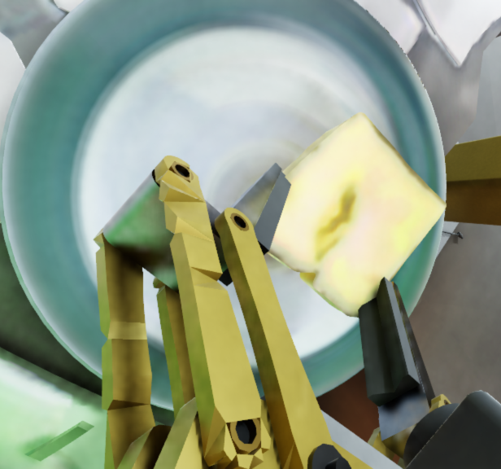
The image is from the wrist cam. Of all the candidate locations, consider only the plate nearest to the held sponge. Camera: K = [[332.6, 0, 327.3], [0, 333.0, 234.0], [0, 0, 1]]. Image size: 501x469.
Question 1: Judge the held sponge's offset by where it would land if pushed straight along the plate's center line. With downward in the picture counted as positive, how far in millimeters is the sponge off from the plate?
-4 mm

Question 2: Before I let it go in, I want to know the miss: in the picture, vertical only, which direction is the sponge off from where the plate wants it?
Up

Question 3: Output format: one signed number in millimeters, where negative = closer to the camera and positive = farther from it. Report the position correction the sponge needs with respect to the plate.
-18

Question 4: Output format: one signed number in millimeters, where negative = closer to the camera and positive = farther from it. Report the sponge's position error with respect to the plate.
18

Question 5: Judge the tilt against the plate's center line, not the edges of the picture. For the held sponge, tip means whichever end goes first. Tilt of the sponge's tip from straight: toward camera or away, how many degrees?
Away, 2°

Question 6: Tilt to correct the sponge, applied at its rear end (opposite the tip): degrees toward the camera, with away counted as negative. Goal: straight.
-2°

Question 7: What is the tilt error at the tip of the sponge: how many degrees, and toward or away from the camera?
2° away from the camera
